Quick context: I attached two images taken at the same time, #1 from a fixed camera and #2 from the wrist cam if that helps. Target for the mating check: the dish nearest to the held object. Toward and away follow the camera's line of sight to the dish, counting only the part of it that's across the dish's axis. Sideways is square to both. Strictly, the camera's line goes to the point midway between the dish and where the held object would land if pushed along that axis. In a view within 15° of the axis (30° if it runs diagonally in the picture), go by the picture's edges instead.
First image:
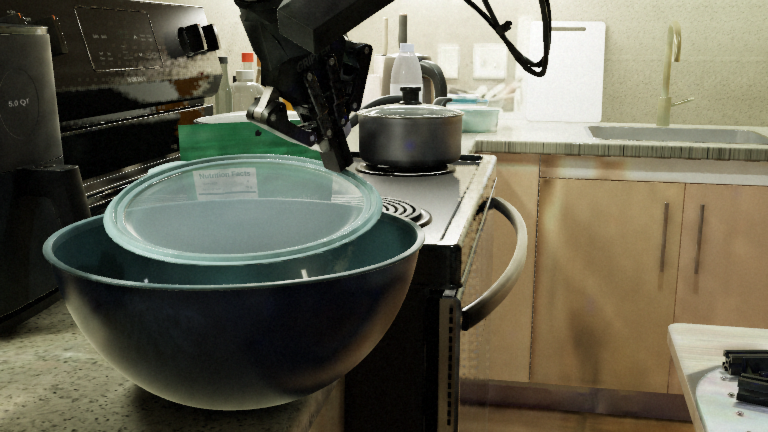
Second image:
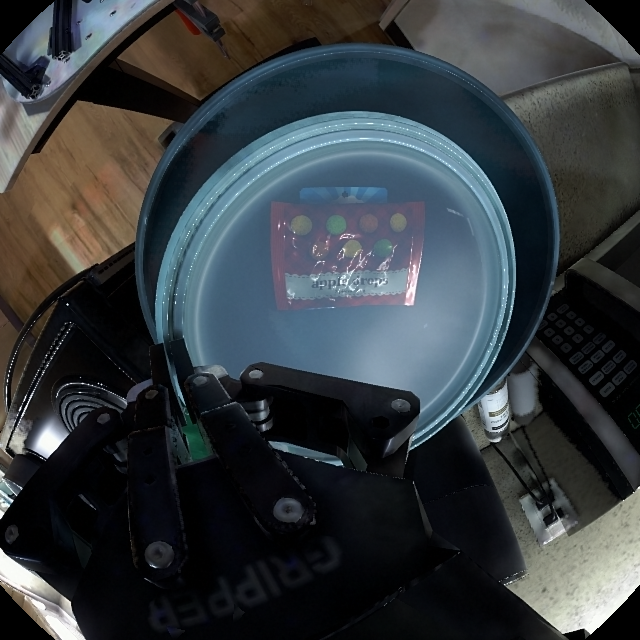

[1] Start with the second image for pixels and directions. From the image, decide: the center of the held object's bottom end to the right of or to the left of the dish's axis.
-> Left
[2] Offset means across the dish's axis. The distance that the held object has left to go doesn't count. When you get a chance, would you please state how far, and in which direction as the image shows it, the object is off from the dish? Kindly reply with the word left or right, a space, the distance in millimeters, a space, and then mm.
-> left 16 mm
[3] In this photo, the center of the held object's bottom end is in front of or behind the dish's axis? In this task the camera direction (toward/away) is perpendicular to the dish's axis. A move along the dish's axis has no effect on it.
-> Behind
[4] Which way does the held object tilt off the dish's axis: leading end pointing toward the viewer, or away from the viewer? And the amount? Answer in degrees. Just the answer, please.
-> 3.1° away
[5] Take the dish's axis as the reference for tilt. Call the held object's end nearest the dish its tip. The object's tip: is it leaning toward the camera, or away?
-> away
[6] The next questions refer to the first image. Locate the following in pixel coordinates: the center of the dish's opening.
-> (241,235)
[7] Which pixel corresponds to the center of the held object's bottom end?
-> (245,210)
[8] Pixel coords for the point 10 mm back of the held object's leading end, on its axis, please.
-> (244,199)
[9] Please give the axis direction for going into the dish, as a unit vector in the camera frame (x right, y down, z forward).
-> [-0.01, 0.98, 0.21]
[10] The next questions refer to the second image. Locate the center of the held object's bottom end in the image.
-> (366,334)
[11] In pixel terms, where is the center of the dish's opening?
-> (381,302)
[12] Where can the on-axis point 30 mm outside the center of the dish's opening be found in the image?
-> (397,329)
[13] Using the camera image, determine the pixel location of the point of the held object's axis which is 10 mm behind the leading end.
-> (373,342)
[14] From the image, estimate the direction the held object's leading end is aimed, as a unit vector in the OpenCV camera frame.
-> [-0.23, -0.37, 0.90]
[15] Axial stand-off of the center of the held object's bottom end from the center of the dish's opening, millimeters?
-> 18 mm
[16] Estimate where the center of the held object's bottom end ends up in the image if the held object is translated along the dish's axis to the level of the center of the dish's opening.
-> (359,318)
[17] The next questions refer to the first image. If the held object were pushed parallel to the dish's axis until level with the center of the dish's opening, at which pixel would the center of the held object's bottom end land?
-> (245,231)
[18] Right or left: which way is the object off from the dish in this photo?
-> It's off to the right.
